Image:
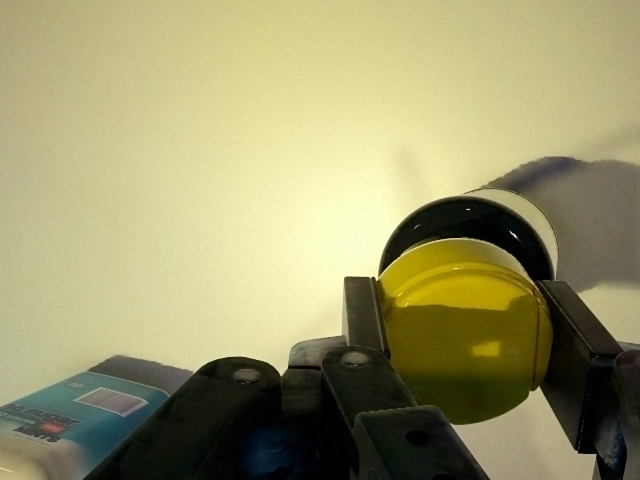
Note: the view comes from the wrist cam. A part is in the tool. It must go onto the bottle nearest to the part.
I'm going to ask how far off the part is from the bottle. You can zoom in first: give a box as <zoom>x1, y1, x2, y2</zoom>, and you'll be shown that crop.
<zoom>300, 160, 620, 480</zoom>
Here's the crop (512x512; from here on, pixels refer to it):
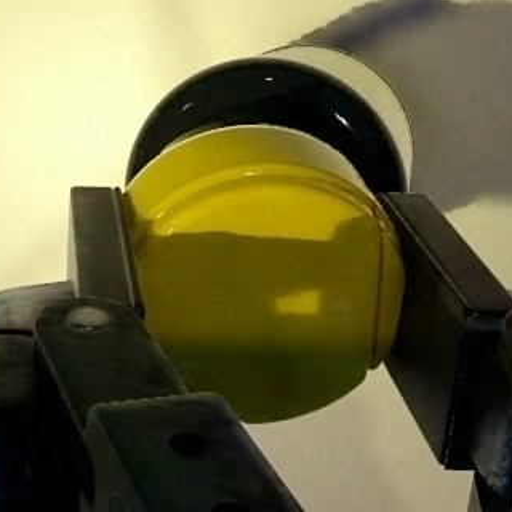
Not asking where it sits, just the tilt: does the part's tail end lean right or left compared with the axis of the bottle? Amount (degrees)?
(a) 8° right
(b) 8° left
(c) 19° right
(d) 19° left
c
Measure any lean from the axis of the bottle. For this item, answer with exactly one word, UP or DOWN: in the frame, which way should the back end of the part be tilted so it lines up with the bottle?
UP
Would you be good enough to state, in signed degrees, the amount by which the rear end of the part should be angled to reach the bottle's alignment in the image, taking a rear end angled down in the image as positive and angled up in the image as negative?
-21°
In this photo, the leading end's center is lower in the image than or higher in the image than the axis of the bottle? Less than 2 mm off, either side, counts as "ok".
ok
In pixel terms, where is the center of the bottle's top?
[235, 224]
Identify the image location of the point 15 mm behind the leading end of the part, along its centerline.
[260, 306]
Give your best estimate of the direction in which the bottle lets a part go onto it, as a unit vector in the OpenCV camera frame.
[0.32, -0.10, 0.94]
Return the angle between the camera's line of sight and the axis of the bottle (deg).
14°
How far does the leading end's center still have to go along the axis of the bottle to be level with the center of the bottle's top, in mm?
Can't tell exactly when looking along the axis: probably 5 to 25 mm. A look from the side would help.
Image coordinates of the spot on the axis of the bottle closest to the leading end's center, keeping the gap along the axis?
[225, 236]
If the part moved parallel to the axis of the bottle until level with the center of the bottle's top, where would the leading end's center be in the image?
[250, 233]
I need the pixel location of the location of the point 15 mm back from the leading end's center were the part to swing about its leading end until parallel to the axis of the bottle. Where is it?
[223, 267]
